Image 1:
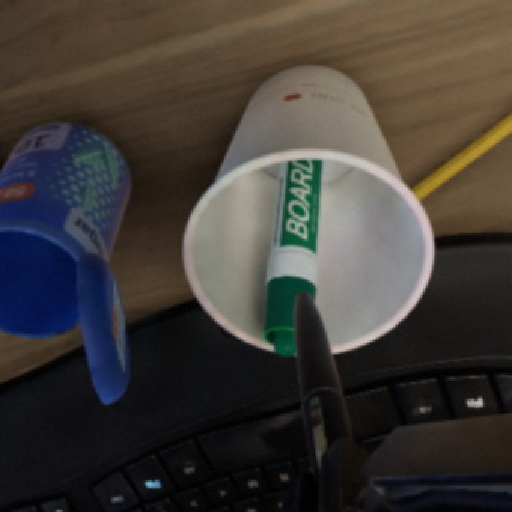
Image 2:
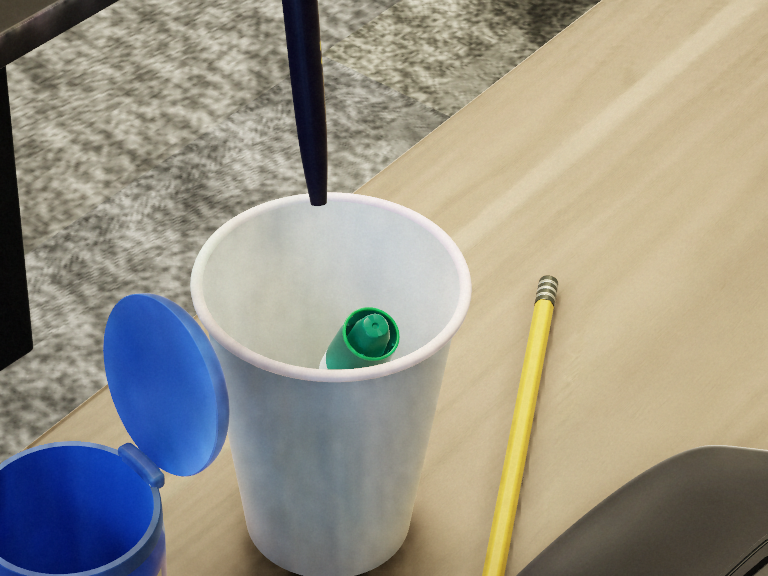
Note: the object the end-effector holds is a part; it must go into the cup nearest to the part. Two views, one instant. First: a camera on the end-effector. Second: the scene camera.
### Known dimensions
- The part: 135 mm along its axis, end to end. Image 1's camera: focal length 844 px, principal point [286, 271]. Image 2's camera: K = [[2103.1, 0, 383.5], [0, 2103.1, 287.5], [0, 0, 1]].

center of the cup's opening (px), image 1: [308, 262]
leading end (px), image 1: [303, 298]
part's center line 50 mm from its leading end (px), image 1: [316, 368]
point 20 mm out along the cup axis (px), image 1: [308, 297]
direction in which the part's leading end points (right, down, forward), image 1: [-0.05, -0.35, 0.94]
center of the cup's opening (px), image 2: [332, 279]
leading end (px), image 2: [318, 202]
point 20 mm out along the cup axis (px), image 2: [333, 230]
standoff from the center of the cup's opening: 27.7 mm
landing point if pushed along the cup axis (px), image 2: [317, 271]
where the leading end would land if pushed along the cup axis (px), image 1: [303, 249]
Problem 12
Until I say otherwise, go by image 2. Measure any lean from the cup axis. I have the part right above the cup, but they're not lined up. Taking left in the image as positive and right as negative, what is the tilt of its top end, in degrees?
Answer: 6°
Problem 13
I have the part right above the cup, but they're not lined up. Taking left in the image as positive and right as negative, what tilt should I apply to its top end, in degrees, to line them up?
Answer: -6°
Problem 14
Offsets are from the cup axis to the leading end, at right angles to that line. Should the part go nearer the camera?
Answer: Yes
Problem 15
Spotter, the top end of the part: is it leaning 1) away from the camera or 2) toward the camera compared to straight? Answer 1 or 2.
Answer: 1
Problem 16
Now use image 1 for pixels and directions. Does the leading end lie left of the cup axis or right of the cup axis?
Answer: left
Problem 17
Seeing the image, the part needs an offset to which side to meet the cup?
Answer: The right
